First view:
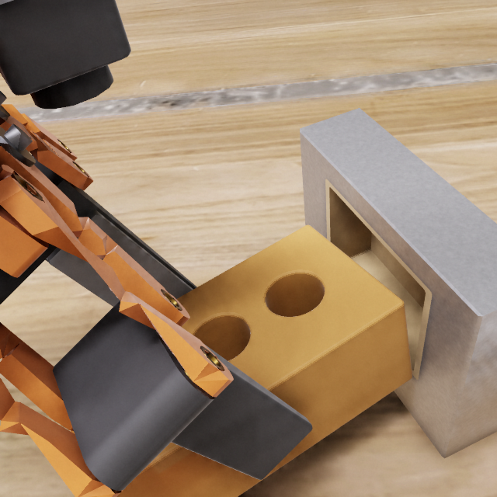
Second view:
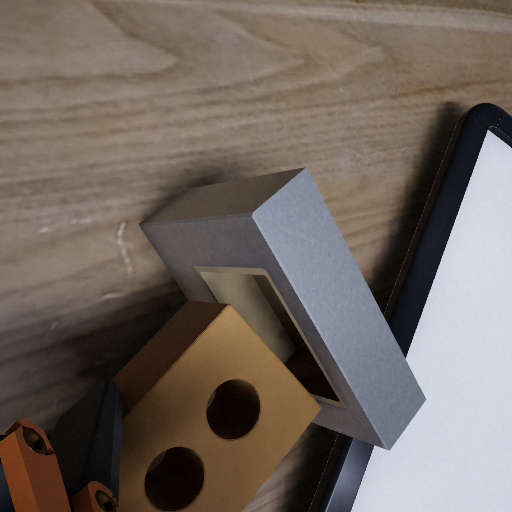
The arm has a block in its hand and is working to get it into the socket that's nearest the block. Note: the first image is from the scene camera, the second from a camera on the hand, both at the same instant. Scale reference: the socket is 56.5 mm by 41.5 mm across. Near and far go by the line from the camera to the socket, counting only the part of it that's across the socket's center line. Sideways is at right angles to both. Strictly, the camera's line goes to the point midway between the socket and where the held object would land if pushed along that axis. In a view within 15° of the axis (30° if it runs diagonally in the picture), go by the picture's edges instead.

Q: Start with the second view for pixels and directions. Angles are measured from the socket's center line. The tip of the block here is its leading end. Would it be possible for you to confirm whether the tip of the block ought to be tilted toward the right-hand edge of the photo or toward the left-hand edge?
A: It ought to be tilted toward the right-hand edge.

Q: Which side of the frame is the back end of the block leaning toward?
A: Right

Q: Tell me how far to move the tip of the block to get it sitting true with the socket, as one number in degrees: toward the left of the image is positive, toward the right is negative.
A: -3°

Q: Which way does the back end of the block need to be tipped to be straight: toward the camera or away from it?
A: The back end needs to be tipped toward the camera.

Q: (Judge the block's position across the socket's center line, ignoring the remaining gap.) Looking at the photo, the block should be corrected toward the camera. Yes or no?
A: Yes

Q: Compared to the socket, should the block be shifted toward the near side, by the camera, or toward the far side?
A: Toward the near side, 5.3 mm.

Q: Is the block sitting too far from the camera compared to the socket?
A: Yes
